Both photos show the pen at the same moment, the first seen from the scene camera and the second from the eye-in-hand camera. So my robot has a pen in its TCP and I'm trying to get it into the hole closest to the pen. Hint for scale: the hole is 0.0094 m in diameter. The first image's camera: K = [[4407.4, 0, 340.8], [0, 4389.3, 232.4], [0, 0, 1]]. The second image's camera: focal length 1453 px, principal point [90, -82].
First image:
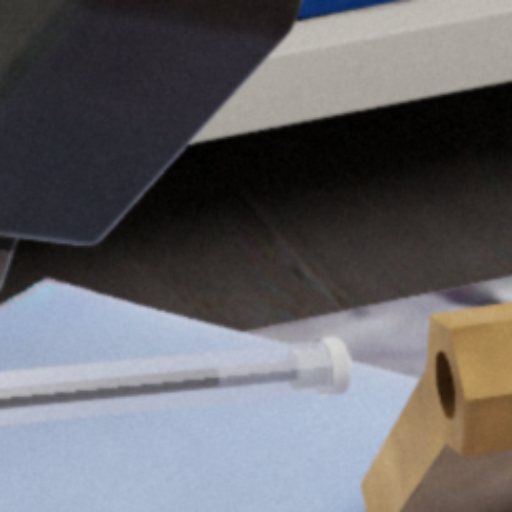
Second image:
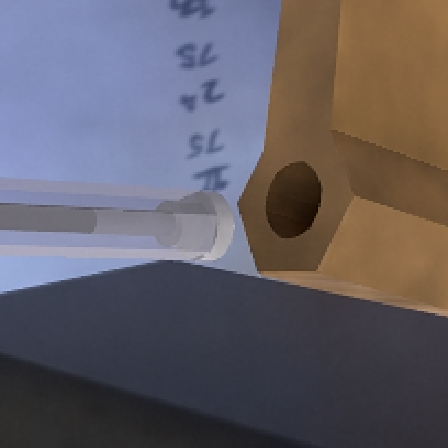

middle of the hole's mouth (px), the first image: [445, 385]
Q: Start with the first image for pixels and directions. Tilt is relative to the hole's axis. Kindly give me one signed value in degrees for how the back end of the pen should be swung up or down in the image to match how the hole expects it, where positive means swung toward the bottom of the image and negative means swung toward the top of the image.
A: +3°
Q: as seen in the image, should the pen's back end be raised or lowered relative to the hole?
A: it should be lowered.
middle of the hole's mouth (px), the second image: [293, 199]
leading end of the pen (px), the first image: [342, 365]
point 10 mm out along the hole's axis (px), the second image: [233, 181]
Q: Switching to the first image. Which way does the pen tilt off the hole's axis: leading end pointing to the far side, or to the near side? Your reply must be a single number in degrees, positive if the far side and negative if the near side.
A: 10
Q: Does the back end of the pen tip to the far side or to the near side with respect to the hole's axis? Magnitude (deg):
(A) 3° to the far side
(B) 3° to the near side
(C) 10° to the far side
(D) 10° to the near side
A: D
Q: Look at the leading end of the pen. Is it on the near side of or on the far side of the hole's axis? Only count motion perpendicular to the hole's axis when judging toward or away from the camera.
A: near side
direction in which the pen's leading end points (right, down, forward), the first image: [0.92, -0.08, 0.38]
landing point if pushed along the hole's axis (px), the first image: [449, 349]
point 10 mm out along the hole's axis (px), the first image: [373, 395]
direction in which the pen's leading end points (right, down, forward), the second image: [0.79, 0.16, 0.59]
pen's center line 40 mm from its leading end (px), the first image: [55, 393]
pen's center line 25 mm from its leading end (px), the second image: [35, 218]
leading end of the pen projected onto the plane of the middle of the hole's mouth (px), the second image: [305, 252]
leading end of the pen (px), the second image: [214, 225]
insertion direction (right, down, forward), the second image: [0.78, 0.33, 0.54]
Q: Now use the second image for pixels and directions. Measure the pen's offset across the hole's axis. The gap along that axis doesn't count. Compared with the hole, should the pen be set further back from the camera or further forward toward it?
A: Further back
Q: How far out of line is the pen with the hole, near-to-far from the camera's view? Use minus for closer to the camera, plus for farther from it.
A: -4.3 mm
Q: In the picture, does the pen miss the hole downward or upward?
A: It misses downward in the picture.
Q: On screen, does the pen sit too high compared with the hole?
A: No
